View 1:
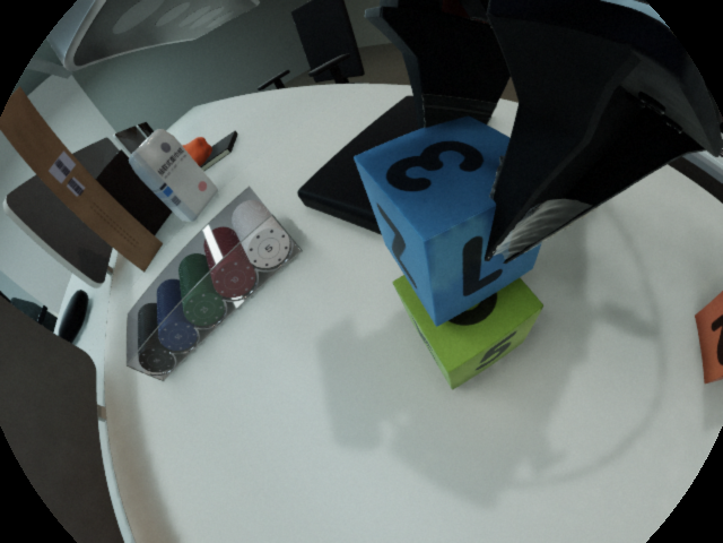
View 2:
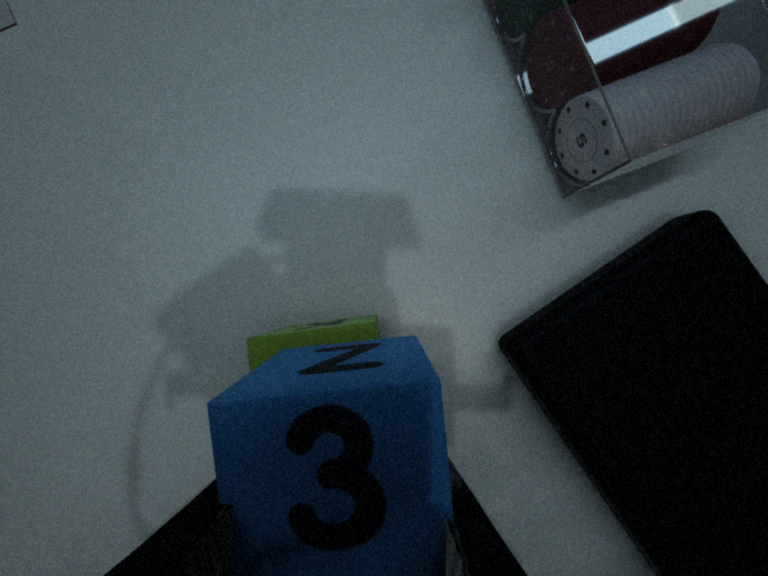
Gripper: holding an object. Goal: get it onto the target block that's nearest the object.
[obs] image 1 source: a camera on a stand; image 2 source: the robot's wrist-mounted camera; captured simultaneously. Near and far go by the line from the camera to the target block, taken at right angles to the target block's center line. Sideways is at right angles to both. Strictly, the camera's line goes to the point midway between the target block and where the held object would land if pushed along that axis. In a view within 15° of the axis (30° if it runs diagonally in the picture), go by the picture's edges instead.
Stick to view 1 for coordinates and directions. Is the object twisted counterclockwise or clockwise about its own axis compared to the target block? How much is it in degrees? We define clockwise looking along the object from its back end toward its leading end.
clockwise, 2°

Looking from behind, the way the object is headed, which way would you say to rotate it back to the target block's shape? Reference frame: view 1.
Counterclockwise.

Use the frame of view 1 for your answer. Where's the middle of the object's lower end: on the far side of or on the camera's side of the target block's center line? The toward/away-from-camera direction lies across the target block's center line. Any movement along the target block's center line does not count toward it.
far side

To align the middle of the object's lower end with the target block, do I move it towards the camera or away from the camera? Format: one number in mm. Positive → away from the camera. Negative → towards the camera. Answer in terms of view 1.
-15.5

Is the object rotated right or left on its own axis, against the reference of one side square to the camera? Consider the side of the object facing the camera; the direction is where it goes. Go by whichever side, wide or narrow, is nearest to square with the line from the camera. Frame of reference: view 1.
right

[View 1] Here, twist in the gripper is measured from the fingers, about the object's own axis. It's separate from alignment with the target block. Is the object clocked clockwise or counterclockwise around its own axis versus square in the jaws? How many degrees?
counterclockwise, 9°

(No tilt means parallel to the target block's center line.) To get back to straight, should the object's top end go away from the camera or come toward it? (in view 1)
Toward

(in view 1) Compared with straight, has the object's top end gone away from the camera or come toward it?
Away

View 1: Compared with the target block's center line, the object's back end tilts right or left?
right
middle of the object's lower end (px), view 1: (456, 255)
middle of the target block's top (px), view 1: (465, 293)
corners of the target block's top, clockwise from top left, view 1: (390, 281), (475, 230), (545, 305), (447, 374)
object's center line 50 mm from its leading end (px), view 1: (451, 158)
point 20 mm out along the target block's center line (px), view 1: (465, 267)
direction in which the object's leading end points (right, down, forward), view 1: [0.29, 0.56, 0.78]
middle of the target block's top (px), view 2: (317, 393)
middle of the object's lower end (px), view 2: (356, 408)
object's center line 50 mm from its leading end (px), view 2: (336, 505)
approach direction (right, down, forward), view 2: [0.00, 0.02, 1.00]
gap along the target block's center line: 6.2 mm
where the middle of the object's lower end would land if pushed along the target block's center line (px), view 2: (357, 403)
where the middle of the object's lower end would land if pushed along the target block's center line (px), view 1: (457, 263)
